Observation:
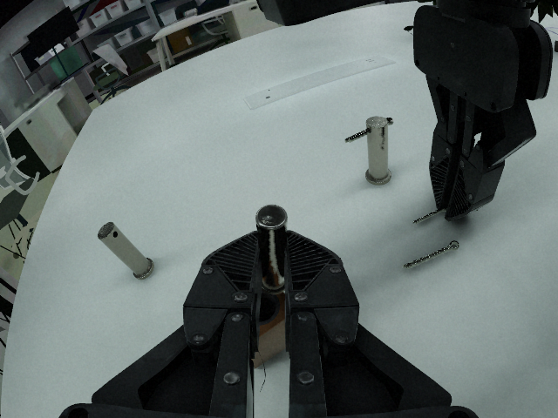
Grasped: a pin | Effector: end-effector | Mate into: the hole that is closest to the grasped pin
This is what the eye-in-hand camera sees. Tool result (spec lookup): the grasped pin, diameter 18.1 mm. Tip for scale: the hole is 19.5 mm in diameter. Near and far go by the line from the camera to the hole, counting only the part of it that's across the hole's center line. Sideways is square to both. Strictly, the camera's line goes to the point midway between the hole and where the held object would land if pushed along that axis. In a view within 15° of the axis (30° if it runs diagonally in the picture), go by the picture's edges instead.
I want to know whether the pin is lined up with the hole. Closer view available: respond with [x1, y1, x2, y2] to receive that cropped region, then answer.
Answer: [190, 230, 340, 380]
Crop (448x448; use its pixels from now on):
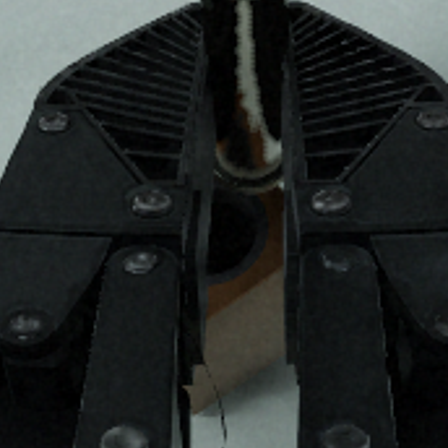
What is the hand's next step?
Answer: Tilt the pin's top 10° left and 9° farther from the camera, pivoting on its bottom. Move the pin 15.1 mm left and 6.5 mm closer to the camera. Then guide it straight in.
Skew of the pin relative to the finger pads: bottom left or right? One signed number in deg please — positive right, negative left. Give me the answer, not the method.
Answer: 0
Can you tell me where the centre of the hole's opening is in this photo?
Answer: [210, 231]
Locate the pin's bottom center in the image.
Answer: [250, 155]
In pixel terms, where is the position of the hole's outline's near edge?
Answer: [233, 267]
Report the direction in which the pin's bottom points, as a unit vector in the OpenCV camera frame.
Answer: [0.00, 0.65, 0.76]
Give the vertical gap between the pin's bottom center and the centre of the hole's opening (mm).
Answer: 6.5 mm
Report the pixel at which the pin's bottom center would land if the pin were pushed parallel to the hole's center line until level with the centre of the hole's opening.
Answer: [258, 169]
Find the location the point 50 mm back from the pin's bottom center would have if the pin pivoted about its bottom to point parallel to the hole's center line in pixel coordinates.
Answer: [170, 6]
